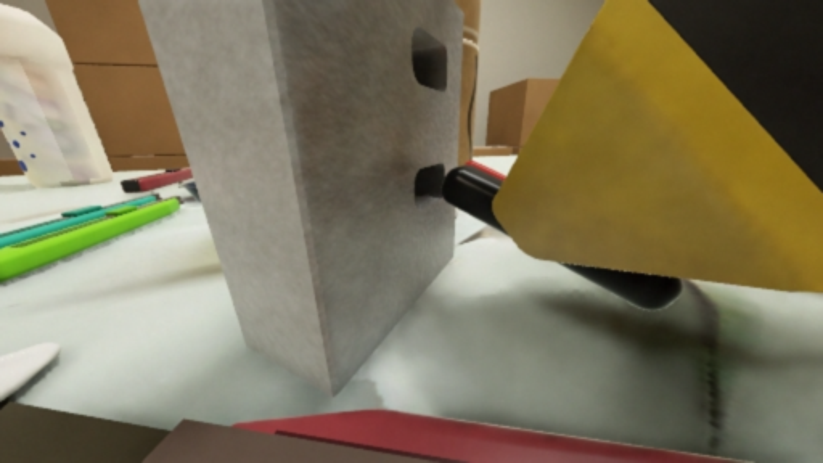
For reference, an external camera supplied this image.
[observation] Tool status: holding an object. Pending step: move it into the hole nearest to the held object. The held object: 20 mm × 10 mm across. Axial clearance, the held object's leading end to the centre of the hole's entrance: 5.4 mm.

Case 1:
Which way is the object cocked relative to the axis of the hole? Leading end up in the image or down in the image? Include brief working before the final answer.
Leading end at (452, 176)
50 mm back along its center line: (642, 273)
If it were straight, that would be at (698, 189)
The difference has a component of 92.0 px down in the image
At about 4.79 px/mm, that's 92.0 / 4.79 = 19.2 mm
Its rear end leans asin(19.2 / 50) = 23° that way, so its leading end points up in the image
Answer: up

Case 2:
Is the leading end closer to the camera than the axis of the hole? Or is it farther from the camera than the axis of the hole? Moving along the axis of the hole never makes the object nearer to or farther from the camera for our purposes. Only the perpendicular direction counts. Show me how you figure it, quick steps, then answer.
Leading end at (452, 176), hole at (431, 185)
Gap along the axis ≈ 5.4 mm
Pushed straight in, it lands at (435, 175)
Its miss has a component of 3.1 px farther from the camera
Scale that way ≈ 1.37 px/mm
Offset = 3.1 / 1.37 = 2.3 mm
Answer: farther

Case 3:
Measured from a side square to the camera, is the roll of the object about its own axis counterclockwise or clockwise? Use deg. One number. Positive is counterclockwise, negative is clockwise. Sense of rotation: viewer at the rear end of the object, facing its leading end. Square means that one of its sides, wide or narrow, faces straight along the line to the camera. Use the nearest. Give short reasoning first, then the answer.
Across its leading end, its midline runs from (446, 191) to (460, 160)
Square to the camera, that would run from (444, 191) to (461, 160)
So it's rolled about 15° counterclockwise
Answer: 15

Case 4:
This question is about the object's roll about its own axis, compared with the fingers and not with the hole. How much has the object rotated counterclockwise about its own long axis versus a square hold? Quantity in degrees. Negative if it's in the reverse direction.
5

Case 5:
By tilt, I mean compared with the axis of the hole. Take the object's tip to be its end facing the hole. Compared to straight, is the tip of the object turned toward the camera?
Yes

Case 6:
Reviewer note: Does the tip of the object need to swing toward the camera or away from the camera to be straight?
The tip needs to swing 4° away from the camera.

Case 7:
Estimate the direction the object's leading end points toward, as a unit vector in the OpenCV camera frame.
[-0.82, -0.50, 0.28]

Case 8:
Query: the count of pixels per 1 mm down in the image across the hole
3.6

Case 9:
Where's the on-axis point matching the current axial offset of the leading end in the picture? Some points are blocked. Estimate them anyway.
(449, 186)
